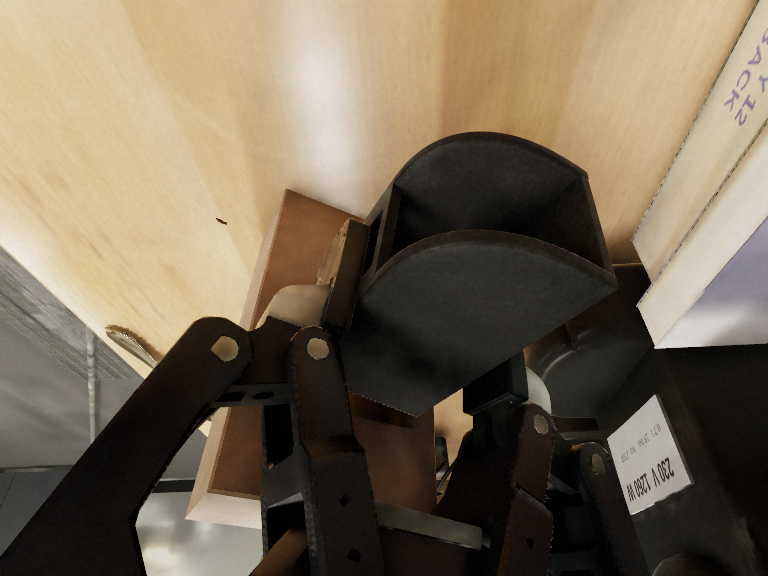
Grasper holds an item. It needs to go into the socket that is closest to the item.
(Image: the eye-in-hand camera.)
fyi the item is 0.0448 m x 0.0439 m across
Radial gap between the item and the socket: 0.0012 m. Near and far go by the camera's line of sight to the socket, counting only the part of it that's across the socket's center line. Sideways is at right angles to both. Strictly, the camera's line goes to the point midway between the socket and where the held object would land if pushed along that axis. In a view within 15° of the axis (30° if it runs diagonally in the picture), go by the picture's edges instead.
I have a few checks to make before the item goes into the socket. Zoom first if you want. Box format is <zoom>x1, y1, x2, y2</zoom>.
<zoom>230, 80, 640, 490</zoom>
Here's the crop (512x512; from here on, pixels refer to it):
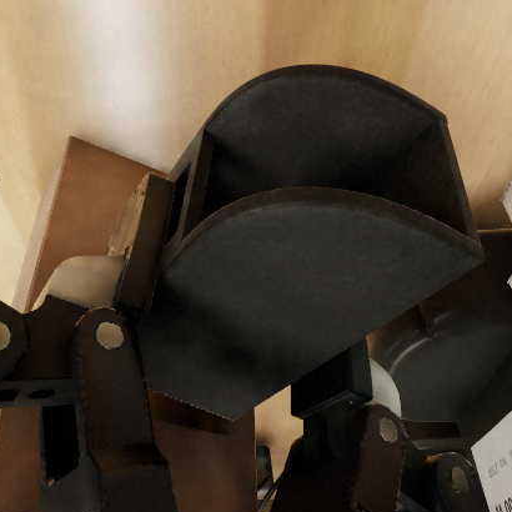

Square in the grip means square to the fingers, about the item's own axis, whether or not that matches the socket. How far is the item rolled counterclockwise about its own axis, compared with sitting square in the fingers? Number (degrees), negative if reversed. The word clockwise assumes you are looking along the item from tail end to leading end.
-4

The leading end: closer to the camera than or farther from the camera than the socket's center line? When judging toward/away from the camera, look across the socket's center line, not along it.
Farther

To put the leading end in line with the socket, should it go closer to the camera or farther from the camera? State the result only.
Closer

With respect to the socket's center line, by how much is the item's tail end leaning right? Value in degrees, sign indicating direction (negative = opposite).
1

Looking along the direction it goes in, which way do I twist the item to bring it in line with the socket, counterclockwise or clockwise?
Twist it 7° counterclockwise.

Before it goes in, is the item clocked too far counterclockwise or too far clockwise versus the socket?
clockwise
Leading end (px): (175, 325)
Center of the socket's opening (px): (160, 343)
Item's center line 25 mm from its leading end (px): (220, 281)
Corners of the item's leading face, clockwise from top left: (123, 238), (245, 294), (233, 423), (85, 366)
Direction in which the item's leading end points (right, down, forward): [-0.48, 0.53, 0.70]
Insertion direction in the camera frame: [-0.46, 0.54, 0.70]
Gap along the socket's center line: 8.3 mm
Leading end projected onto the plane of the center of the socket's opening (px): (163, 338)
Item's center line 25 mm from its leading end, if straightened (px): (218, 281)
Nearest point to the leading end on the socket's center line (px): (172, 330)
